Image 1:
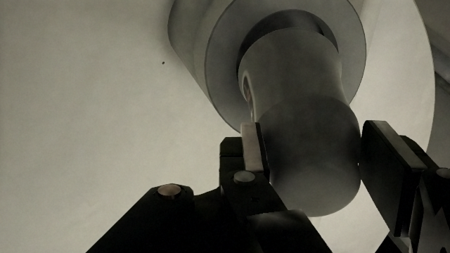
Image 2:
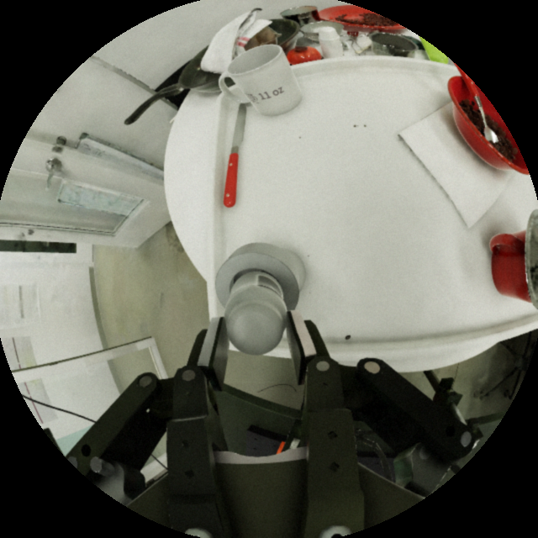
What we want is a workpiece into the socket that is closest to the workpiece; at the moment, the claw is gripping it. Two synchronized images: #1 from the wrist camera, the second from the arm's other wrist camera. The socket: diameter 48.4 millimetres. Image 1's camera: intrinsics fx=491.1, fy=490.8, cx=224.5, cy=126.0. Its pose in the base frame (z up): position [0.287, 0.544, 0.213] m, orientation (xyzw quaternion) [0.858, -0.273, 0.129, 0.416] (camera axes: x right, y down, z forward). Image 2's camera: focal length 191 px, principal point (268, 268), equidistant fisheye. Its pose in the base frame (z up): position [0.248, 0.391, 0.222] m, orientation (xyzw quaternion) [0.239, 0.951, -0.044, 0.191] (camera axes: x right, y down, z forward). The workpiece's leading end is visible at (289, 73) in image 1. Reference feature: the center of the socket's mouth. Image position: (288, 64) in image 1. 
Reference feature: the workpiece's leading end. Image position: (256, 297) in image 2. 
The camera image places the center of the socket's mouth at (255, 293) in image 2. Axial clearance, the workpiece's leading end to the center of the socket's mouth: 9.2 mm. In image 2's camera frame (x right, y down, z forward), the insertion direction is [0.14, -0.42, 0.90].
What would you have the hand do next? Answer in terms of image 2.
Swing the workpiece's rear end 4° left and 21° away from the camera, pivoting on its leading end. Move the workpiece 2.4 mm left and 2.5 mm away from the camera. Then push it straight in.
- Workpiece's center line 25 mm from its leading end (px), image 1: (297, 107)
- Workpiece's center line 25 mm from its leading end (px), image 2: (256, 306)
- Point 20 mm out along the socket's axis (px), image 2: (250, 306)
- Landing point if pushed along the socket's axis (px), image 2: (258, 291)
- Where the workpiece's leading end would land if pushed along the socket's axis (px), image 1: (281, 68)
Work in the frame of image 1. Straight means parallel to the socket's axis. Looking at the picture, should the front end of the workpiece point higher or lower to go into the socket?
lower
